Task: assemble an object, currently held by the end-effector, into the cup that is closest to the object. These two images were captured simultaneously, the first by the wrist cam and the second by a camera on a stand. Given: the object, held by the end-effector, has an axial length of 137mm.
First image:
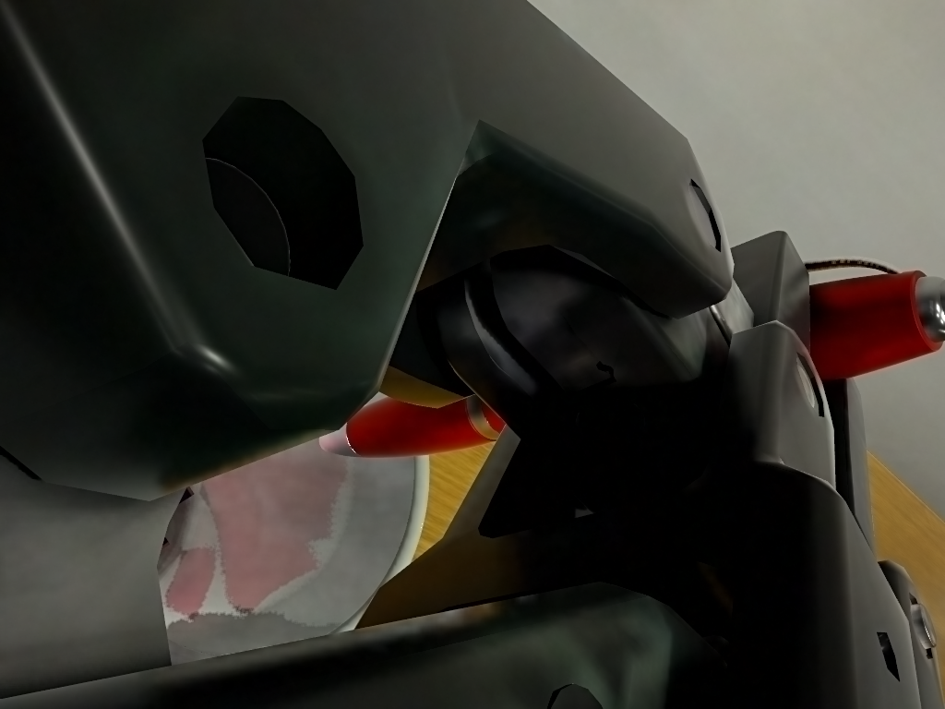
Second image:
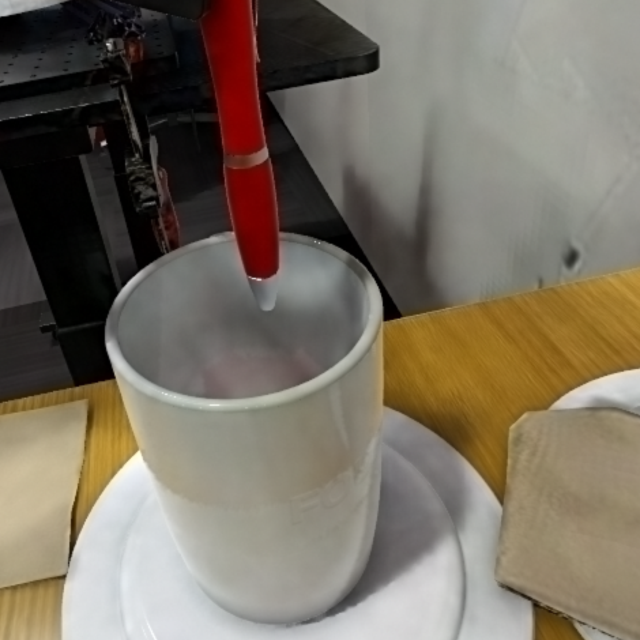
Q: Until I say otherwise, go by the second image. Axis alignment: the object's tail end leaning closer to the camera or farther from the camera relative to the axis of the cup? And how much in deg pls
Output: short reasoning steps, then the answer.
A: If it were straight, the object would be seen about 52° from end-on
It's seen about 52° from end-on
Its tail end leans 52 - 52 = 0°
Answer: 0°
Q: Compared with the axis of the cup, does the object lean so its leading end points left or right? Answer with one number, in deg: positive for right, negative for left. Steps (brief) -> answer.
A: Leading end at [267, 307]
50 mm back along its center line: [246, 162]
If it were straight, that would be at [248, 161]
The difference has a component of 1.7 px left
At about 3.7 px/mm, that's 1.7 / 3.7 = 0.5 mm
Its tail end leans asin(0.5 / 50) = 1° that way, so its leading end points right
Answer: 1
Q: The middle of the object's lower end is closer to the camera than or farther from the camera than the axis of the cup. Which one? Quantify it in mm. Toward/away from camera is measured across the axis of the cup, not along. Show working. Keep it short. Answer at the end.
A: The second image: leading end at [267, 307], cup at [241, 303]
The first image: leading end at [326, 441], cup at [269, 453]
Let g be the gap along the axis, d the offset away from the second image's camera, and s the offset to the right in the second image
s ≈ 7.9 mm
In the second image it looks -2.5 mm out along the axis: 0.8 g + 0.6 d - 0.01 s = -2.5
In the first image it looks 12.3 mm out along the axis: 0.51 g - 0.62 d + 0.59 s = 12.3
Solving: g = 3.8 mm, d = -9.2 mm
Answer: Closer, 9.2 mm
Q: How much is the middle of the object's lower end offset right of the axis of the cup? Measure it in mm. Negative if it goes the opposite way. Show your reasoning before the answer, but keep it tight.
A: Leading end at [267, 307], cup at [241, 303]
Gap along the axis ≈ 3.8 mm
Pushed straight in, it lands at [268, 317]
Its miss has a component of 24.9 px right
Scale that way ≈ 3.14 px/mm
Offset = 24.9 / 3.14 = 7.9 mm
Answer: 7.9
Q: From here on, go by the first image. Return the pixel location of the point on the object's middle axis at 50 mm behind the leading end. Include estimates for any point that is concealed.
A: [485, 406]
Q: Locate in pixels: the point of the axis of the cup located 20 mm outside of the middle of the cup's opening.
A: [322, 440]
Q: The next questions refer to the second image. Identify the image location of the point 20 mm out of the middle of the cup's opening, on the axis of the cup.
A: [233, 251]
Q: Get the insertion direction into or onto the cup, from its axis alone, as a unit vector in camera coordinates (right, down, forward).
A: [0.13, 0.86, 0.50]
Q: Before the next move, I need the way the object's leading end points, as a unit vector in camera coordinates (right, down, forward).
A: [0.14, 0.85, 0.51]
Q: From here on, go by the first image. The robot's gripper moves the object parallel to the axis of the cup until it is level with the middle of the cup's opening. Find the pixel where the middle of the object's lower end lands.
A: [316, 443]
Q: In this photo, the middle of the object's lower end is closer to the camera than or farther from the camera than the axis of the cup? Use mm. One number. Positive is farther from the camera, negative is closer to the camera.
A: 12.0
